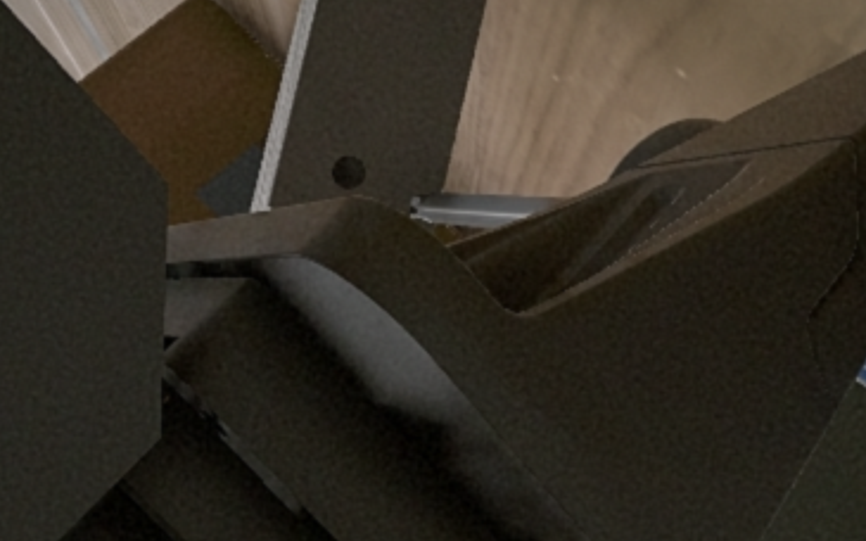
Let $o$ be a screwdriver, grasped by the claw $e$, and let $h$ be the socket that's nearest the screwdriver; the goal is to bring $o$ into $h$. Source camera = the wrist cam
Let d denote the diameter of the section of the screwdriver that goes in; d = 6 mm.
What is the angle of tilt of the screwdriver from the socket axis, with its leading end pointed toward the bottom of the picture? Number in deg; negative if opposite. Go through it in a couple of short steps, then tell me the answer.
Leading end at (414, 206)
50 mm back along its center line: (511, 213)
If it were straight, that would be at (478, 185)
The difference has a component of 27.2 px toward the bottom of the picture
At about 5.89 px/mm, that's 27.2 / 5.89 = 4.6 mm
Its back end leans asin(4.6 / 50) = 5° that way, so its leading end points toward the top of the picture
=> -5
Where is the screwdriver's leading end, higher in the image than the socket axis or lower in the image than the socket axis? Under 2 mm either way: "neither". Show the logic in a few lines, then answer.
Leading end at (414, 206), socket at (348, 172)
Gap along the axis ≈ 5.1 mm
Pushed straight in, it lands at (408, 208)
Its miss has a component of 34.1 px toward the bottom of the picture
Scale that way ≈ 4.85 px/mm
Offset = 34.1 / 4.85 = 7.0 mm
=> lower
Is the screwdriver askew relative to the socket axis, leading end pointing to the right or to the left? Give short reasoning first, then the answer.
Leading end at (414, 206)
50 mm back along its center line: (511, 213)
If it were straight, that would be at (478, 185)
The difference has a component of 34.0 px to the right
At about 5.68 px/mm, that's 34.0 / 5.68 = 6.0 mm
Its back end leans asin(6.0 / 50) = 7° that way, so its leading end points to the left
=> left
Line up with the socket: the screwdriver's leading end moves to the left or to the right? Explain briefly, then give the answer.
Leading end at (414, 206), socket at (348, 172)
Gap along the axis ≈ 5.1 mm
Pushed straight in, it lands at (408, 208)
Its miss has a component of 60.0 px to the right
Scale that way ≈ 4.78 px/mm
Offset = 60.0 / 4.78 = 12.6 mm
=> left
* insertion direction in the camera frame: [-0.26, 0.04, 0.96]
